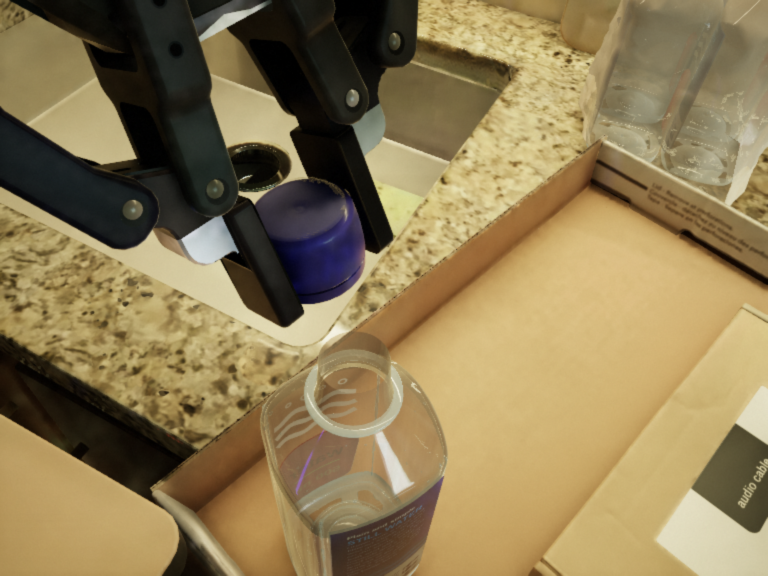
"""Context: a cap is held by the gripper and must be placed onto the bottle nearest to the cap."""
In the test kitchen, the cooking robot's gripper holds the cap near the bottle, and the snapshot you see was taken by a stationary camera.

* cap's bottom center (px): (314, 266)
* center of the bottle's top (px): (354, 361)
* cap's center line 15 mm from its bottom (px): (304, 228)
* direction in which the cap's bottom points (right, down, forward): [0.10, 0.67, 0.73]
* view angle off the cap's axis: 46°
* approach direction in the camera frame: [-0.04, 0.63, 0.77]
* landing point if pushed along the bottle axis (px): (318, 331)
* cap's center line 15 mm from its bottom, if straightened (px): (312, 229)
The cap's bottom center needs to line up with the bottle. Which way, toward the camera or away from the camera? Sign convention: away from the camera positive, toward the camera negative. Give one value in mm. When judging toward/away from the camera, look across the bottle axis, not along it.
-11.7
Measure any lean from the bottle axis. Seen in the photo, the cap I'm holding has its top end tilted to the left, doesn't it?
Yes
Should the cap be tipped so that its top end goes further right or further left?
right
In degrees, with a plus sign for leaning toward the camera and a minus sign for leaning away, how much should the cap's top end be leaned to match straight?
+4°
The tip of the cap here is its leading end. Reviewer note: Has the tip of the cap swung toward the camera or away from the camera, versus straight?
The tip has swung 4° toward the camera.
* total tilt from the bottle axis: 9°
